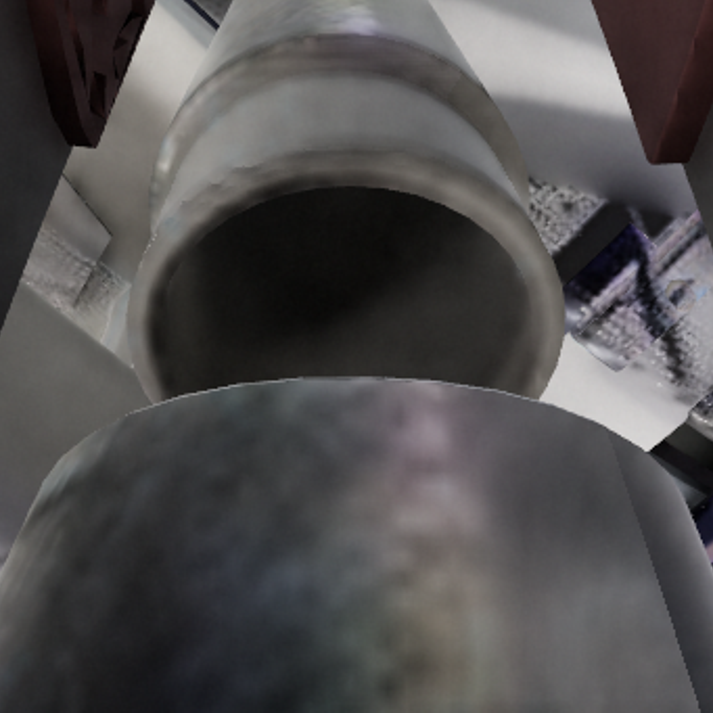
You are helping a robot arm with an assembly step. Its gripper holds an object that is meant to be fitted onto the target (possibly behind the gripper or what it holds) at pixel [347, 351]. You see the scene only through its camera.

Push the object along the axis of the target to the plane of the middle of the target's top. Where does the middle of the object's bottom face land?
(348, 410)
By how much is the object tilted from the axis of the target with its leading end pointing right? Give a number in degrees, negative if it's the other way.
4
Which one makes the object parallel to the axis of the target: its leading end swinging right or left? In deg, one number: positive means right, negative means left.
-4
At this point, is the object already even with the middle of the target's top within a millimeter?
no
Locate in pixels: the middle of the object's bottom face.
(360, 595)
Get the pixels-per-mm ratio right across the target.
8.4
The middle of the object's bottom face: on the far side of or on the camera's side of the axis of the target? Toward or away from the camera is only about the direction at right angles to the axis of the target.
far side
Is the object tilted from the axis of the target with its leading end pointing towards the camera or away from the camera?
towards
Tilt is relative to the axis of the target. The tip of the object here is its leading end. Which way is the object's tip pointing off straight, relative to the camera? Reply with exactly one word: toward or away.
toward
